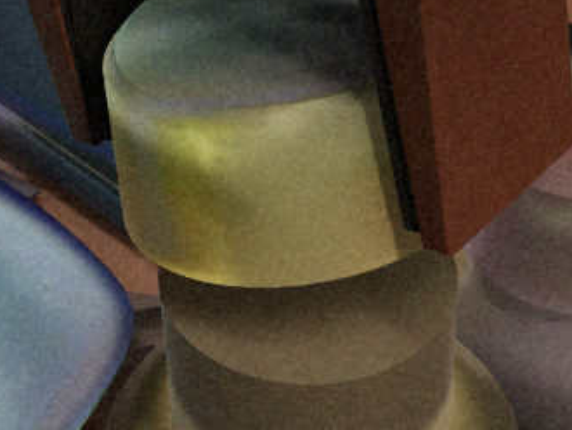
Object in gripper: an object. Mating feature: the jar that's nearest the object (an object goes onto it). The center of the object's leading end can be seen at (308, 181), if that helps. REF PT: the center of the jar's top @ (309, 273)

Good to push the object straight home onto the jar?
No. Tilt the object's top 7° right and 12° toward the camera, pivoting on its lower end. Shift the object 8.5 mm toward the camera. Then push it straight on.
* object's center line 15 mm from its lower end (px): (292, 77)
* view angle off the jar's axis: 46°
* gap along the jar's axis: 7.8 mm
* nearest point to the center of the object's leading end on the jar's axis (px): (308, 227)
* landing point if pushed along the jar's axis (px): (308, 227)
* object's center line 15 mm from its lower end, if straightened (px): (306, 90)
